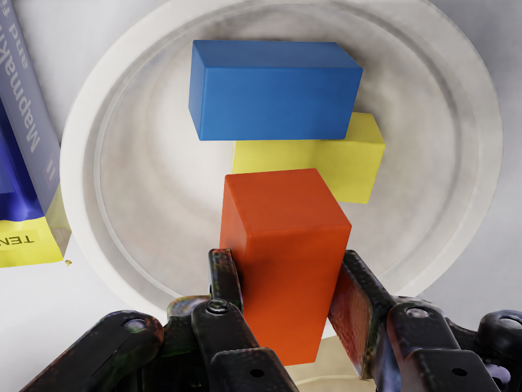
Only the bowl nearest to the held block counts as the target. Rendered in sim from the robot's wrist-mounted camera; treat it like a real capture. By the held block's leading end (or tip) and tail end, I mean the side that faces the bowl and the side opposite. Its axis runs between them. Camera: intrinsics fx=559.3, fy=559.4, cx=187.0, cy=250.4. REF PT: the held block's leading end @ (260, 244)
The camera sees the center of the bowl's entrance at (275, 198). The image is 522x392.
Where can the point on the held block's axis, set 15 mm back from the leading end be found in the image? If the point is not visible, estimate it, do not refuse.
(273, 275)
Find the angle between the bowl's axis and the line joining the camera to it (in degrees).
33
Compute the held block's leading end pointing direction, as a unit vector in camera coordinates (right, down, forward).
[-0.16, -0.65, 0.74]
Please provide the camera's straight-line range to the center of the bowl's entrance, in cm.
20.7 cm
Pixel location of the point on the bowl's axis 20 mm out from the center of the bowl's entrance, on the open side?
(281, 230)
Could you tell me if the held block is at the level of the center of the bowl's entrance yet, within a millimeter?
No
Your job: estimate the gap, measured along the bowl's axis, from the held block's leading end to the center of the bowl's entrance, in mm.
24.1
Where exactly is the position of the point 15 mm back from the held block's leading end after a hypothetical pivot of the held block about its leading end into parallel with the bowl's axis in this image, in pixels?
(264, 273)
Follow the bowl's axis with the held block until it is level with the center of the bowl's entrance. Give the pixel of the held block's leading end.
(255, 204)
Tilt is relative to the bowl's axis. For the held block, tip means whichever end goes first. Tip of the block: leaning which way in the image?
Left
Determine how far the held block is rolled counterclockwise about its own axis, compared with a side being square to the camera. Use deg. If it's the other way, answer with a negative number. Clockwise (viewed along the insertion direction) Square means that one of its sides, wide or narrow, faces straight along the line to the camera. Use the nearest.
-23
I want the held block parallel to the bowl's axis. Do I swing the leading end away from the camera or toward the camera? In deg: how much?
6 degrees away
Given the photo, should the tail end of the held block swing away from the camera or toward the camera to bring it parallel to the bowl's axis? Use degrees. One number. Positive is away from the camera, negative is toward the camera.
-6
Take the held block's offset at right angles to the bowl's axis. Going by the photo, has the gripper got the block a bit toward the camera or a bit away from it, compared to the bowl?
A bit away from the camera, 1.5 mm.
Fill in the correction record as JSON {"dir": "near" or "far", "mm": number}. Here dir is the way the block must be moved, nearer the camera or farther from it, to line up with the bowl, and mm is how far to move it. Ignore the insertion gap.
{"dir": "near", "mm": 1.5}
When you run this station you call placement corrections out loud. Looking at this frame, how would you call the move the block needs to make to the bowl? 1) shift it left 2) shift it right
2
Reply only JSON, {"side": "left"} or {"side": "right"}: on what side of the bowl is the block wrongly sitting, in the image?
{"side": "left"}
